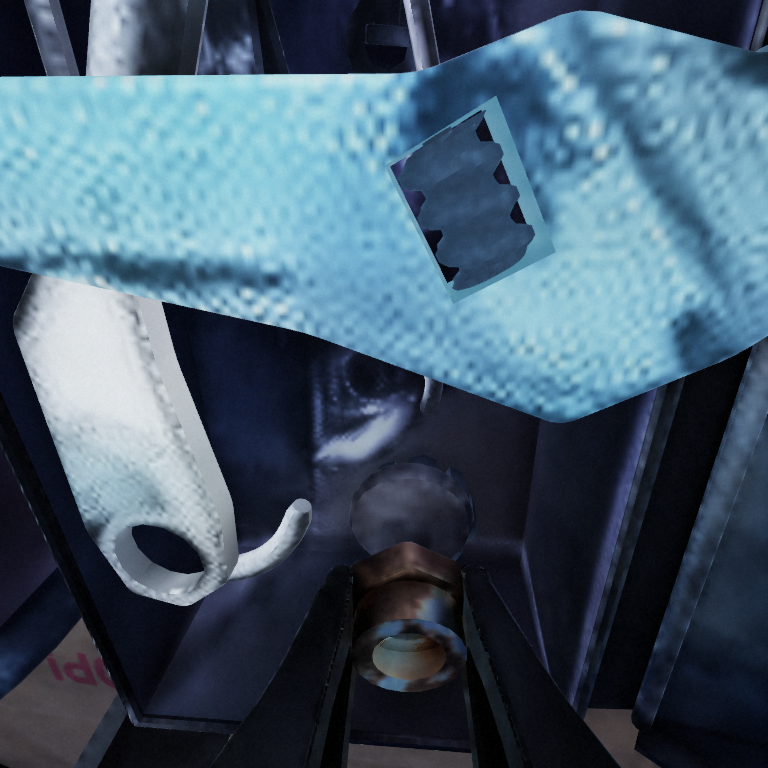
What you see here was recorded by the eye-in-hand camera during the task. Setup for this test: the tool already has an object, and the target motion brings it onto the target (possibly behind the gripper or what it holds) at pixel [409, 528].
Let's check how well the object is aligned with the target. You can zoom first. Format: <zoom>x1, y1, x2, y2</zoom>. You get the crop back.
<zoom>350, 470, 610, 730</zoom>
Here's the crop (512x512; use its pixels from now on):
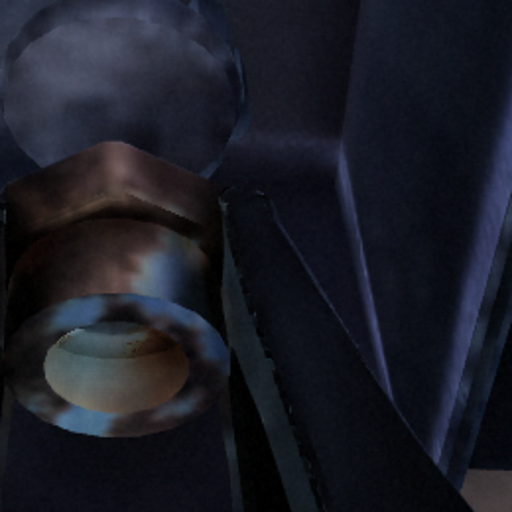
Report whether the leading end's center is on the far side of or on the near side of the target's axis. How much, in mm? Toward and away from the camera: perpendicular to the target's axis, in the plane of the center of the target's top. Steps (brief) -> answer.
Leading end at x=111, y=227, target at x=117, y=115
Gap along the axis ≈ 15.2 mm
Pushed straight on, it lands at x=117, y=127
Its miss has a component of 11.5 px to the far side
Scale that way ≈ 5.86 px/mm
Offset = 11.5 / 5.86 = 2.0 mm
Final answer: far side, 2.0 mm
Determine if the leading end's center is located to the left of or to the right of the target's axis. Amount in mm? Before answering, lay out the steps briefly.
Leading end at x=111, y=227, target at x=117, y=115
Gap along the axis ≈ 15.2 mm
Pushed straight on, it lands at x=117, y=127
Its miss has a component of 1.2 px right
Scale that way ≈ 7.82 px/mm
Offset = 1.2 / 7.82 = 0.2 mm
Final answer: right, 0.2 mm
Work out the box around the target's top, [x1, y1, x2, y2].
[1, 21, 234, 198]
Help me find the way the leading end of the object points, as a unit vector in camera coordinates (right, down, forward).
[0.02, -0.43, 0.90]
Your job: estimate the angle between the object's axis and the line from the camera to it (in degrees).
50°
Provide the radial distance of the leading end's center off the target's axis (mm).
2.0 mm
